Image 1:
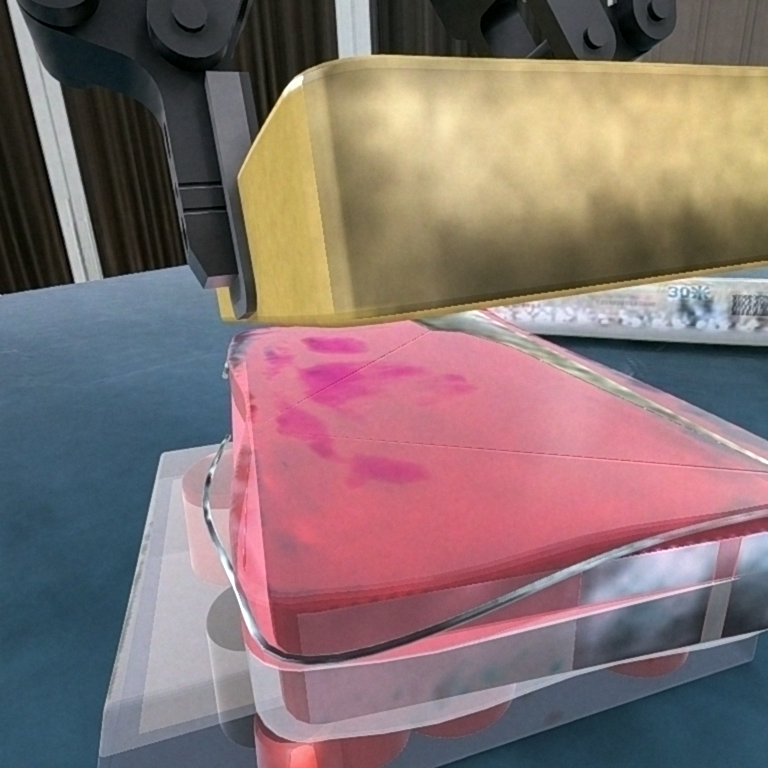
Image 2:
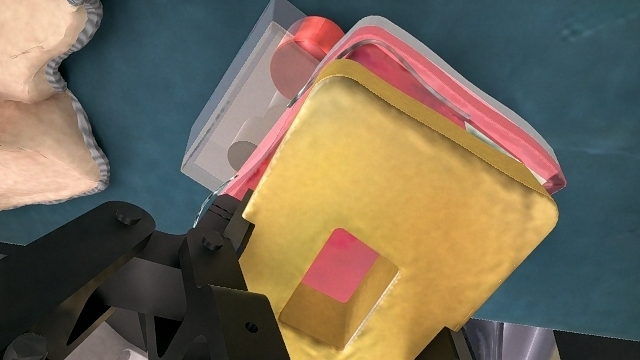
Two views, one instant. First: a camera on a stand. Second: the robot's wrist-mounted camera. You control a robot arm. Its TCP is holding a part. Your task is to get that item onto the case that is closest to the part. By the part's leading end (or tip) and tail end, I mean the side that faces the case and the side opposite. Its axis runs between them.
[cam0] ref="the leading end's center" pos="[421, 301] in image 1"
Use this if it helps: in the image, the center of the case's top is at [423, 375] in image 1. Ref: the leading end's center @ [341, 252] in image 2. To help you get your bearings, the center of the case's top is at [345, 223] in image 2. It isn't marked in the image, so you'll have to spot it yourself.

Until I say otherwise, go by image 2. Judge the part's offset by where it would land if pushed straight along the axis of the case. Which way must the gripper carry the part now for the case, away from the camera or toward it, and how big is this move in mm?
Away from the camera, 0.8 mm.

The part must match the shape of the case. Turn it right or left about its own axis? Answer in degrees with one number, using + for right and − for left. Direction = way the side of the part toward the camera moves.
8

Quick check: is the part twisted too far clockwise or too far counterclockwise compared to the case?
counterclockwise

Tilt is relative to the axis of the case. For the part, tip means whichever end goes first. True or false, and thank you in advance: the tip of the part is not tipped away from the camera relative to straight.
False

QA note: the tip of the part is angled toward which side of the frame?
Left

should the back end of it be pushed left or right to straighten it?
left
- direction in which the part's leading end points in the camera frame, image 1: [0.12, 0.98, 0.16]
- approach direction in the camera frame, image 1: [0.04, 0.94, 0.35]
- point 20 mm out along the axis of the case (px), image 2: [337, 261]
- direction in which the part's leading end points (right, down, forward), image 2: [0.10, -0.40, 0.91]
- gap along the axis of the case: 16.2 mm
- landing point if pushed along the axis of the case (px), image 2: [347, 222]
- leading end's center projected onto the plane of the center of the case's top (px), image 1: [422, 374]
